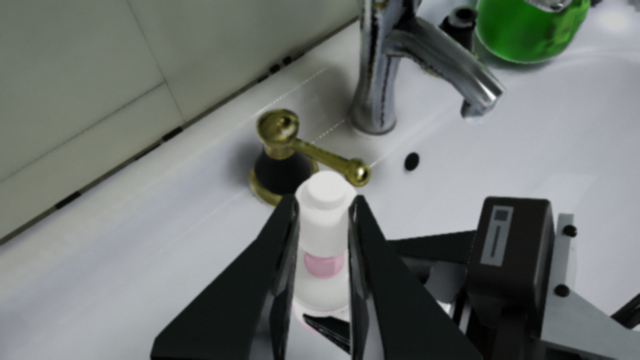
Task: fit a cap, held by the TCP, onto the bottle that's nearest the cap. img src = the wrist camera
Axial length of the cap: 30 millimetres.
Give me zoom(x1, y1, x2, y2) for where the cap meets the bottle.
zoom(260, 170, 400, 310)
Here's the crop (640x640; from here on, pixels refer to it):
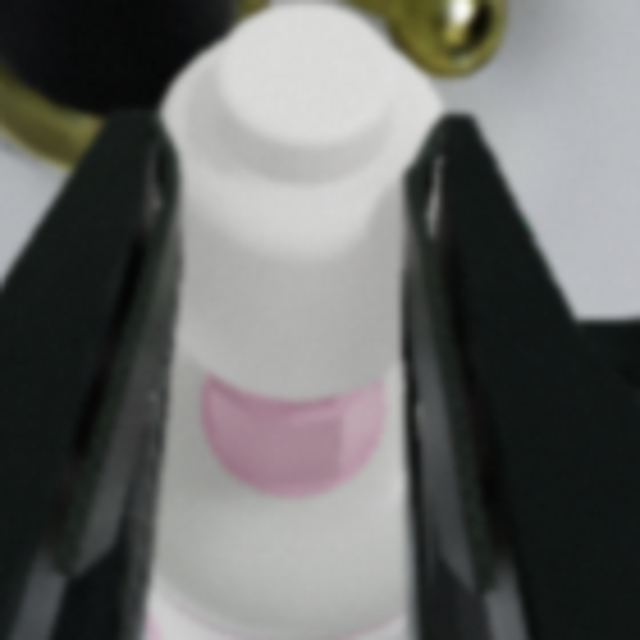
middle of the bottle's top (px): x=291, y=341
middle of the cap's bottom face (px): x=296, y=282
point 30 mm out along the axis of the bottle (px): x=287, y=215
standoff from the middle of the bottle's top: 24.3 mm
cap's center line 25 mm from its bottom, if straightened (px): x=294, y=155
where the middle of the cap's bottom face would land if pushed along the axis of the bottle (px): x=298, y=377

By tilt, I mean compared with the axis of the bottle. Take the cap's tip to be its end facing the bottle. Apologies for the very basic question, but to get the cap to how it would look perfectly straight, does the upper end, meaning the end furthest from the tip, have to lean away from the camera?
No

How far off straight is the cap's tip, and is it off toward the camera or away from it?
11°, toward the camera

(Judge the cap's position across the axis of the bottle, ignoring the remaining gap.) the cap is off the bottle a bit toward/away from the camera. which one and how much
toward, 3.8 mm
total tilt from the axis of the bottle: 11 degrees
